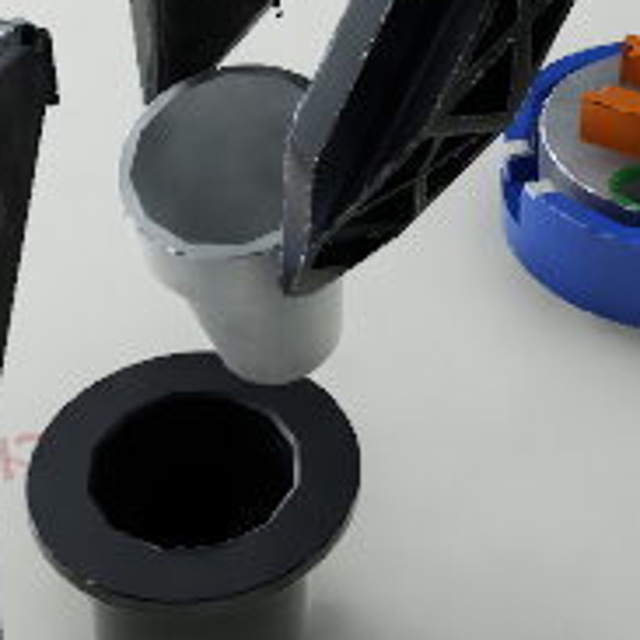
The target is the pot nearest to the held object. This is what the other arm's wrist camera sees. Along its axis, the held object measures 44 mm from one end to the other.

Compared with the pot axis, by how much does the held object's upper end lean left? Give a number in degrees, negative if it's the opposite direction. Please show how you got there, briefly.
Leading end at [279, 326]
30 mm back along its center line: [249, 214]
If it were straight, that would be at [275, 168]
The difference has a component of 28.6 px left
At about 6.9 px/mm, that's 28.6 / 6.9 = 4.1 mm
Its upper end leans asin(4.1 / 30) = 8° that way, so its leading end points right
Answer: +8
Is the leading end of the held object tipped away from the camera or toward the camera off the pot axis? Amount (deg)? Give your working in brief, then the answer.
Leading end at [279, 326]
30 mm back along its center line: [249, 214]
If it were straight, that would be at [275, 168]
The difference has a component of 36.1 px toward the camera
At about 4.3 px/mm, that's 36.1 / 4.3 = 8.4 mm
Its upper end leans asin(8.4 / 30) = 16° that way, so its leading end points away from the camera
Answer: 16° away
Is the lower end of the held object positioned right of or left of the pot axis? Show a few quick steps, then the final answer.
Leading end at [279, 326], pot at [194, 466]
Gap along the axis ≈ 13.2 mm
Pushed straight in, it lands at [280, 391]
Its miss has a component of 88.6 px right
Scale that way ≈ 6.57 px/mm
Offset = 88.6 / 6.57 = 13.5 mm
Answer: right
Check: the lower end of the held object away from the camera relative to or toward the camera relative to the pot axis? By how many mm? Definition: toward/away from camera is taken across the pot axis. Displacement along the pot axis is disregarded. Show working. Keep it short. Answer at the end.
Leading end at [279, 326], pot at [194, 466]
Gap along the axis ≈ 13.2 mm
Pushed straight in, it lands at [280, 391]
Its miss has a component of 68.5 px away from the camera
Scale that way ≈ 4.78 px/mm
Offset = 68.5 / 4.78 = 14.3 mm
Answer: 14.3 mm away
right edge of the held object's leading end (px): [344, 316]
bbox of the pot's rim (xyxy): [91, 393, 295, 545]
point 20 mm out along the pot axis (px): [189, 363]
